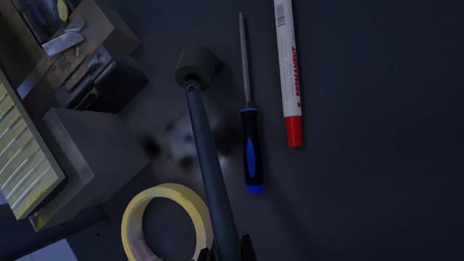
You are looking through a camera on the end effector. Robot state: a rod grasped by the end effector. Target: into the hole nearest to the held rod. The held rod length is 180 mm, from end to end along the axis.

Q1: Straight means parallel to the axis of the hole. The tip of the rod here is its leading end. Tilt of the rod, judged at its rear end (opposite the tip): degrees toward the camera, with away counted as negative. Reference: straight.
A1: 9°
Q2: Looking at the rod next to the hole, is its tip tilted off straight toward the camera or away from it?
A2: Its tip is tilted off away from the camera.
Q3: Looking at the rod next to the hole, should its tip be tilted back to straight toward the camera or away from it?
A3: Its tip should be tilted back toward the camera.
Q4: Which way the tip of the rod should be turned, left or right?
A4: It should be turned to the right.
